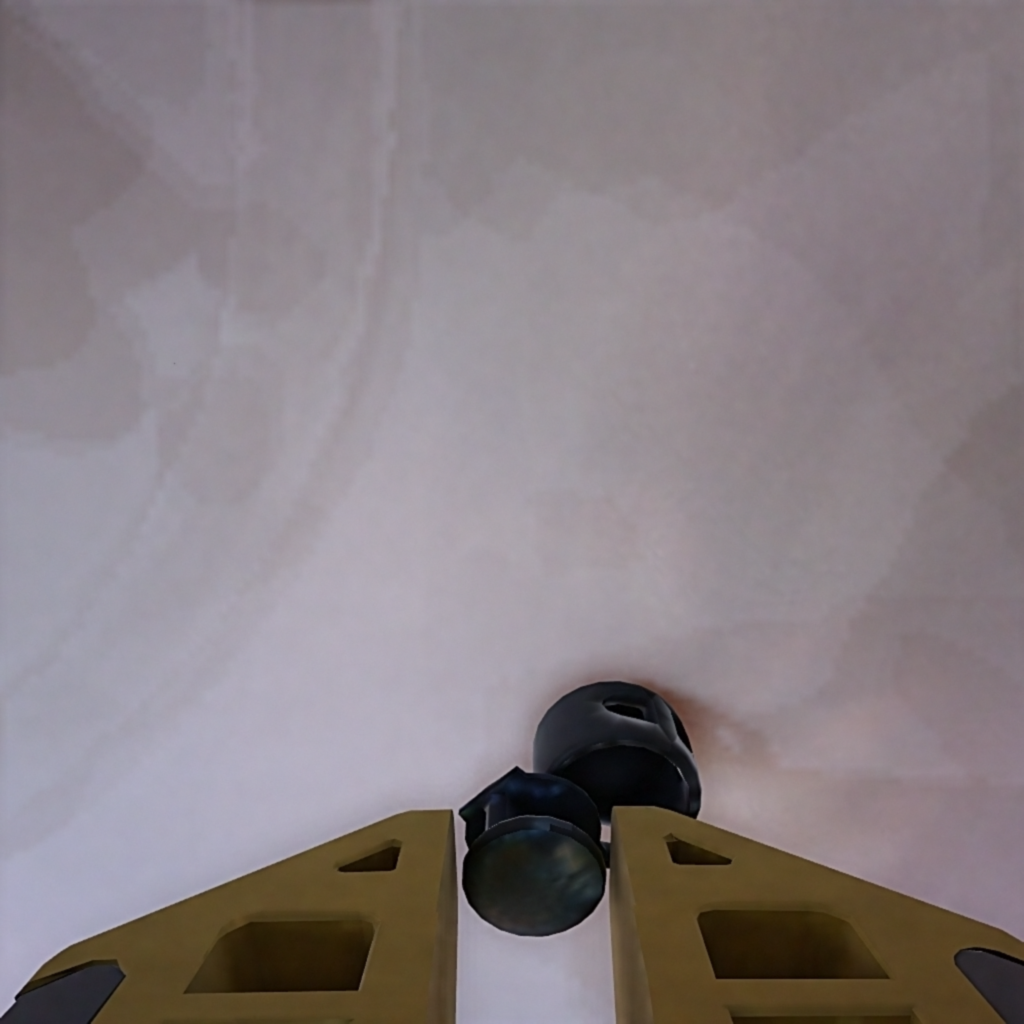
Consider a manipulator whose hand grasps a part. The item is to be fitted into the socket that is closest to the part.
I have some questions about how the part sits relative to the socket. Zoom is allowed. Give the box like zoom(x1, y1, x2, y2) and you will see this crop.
zoom(290, 534, 780, 1024)
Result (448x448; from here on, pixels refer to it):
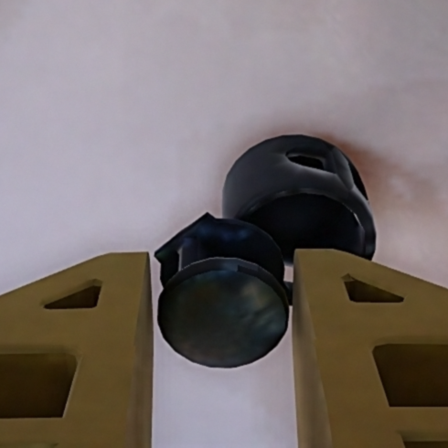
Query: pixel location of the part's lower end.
(222, 267)
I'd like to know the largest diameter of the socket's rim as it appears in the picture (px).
126
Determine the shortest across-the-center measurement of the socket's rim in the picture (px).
102
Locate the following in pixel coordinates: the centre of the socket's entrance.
(301, 247)
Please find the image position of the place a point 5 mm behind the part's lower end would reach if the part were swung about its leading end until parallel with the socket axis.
(223, 300)
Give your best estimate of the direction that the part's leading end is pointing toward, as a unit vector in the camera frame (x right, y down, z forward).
[0.00, -0.38, 0.93]
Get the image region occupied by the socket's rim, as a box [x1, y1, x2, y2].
[239, 195, 363, 298]
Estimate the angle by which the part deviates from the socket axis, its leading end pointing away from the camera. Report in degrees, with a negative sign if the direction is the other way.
-1
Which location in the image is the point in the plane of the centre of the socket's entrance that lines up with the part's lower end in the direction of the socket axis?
(221, 263)
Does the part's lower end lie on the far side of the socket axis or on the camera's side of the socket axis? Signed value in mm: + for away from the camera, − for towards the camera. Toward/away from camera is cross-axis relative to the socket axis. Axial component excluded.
+1
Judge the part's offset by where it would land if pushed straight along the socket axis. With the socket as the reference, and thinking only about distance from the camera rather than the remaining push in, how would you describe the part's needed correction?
Closer to the camera
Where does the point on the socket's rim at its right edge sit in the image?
(364, 241)
